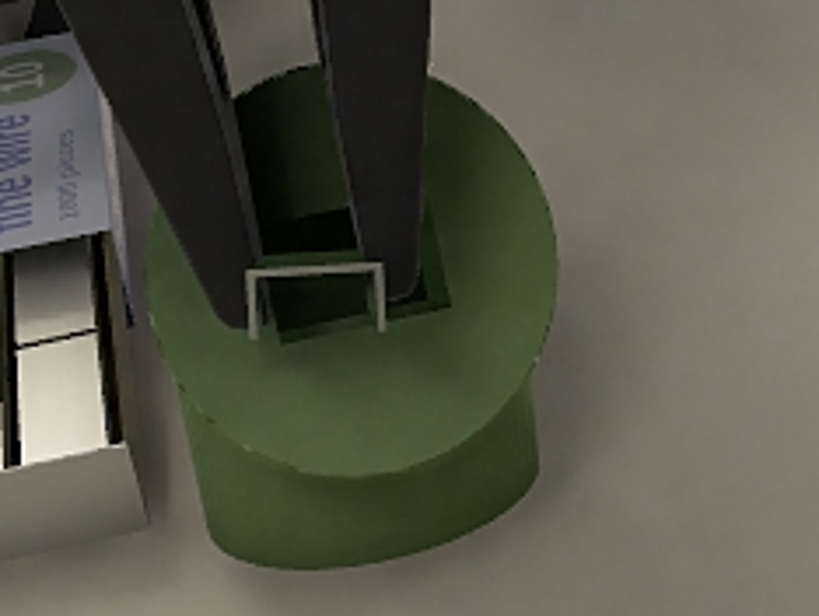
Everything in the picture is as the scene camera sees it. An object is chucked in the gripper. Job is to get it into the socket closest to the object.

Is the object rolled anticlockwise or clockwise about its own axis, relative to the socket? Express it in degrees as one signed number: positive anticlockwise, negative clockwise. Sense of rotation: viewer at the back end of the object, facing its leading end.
-9
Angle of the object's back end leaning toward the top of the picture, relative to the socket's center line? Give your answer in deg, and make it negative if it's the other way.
-1
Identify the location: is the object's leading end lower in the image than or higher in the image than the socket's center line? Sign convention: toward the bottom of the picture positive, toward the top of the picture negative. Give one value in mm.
1.0
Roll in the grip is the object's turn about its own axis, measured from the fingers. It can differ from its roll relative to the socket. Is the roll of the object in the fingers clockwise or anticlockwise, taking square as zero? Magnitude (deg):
clockwise, 9°
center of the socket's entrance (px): (354, 267)
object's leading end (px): (316, 280)
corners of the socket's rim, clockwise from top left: (255, 226), (426, 190), (451, 307), (280, 345)
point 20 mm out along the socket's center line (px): (378, 274)
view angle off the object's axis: 3°
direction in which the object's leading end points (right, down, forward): [-0.03, 0.06, 1.00]
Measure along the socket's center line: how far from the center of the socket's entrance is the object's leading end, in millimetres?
Can't tell exactly when looking along the axis: probably 0 to 6 mm. A side view would settle it.
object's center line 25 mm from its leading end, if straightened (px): (339, 292)
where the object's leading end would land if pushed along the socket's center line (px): (315, 279)
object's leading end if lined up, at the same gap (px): (355, 267)
